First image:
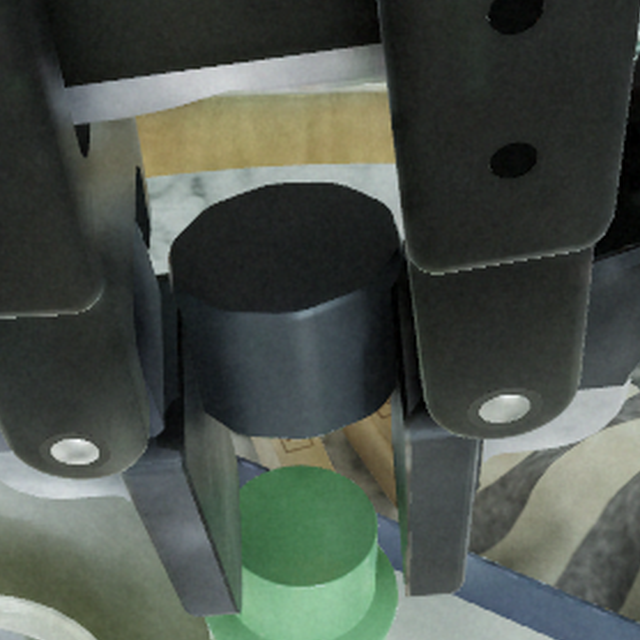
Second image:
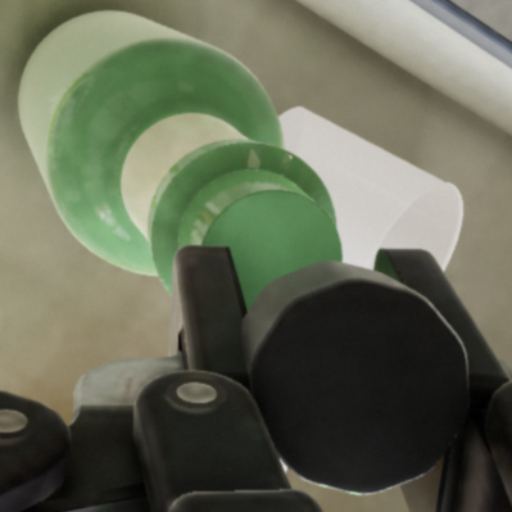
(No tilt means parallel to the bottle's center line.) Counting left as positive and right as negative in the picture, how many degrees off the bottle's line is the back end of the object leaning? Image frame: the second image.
6.6°
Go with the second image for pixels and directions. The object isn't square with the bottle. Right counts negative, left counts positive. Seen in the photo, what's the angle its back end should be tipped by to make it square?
-6.6°
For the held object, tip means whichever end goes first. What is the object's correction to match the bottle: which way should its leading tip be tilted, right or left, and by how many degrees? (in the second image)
Left, 6.6 degrees
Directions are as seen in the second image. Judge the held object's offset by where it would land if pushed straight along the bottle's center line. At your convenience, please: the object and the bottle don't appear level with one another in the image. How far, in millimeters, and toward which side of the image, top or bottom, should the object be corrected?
Toward the top, 3 mm
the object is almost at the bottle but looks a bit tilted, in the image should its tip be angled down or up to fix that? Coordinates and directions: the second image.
its tip should be angled up.
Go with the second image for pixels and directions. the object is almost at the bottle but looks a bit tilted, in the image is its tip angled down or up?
its tip is angled down.
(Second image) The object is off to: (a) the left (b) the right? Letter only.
a
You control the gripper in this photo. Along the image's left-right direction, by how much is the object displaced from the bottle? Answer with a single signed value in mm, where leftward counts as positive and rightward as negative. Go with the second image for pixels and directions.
+1 mm
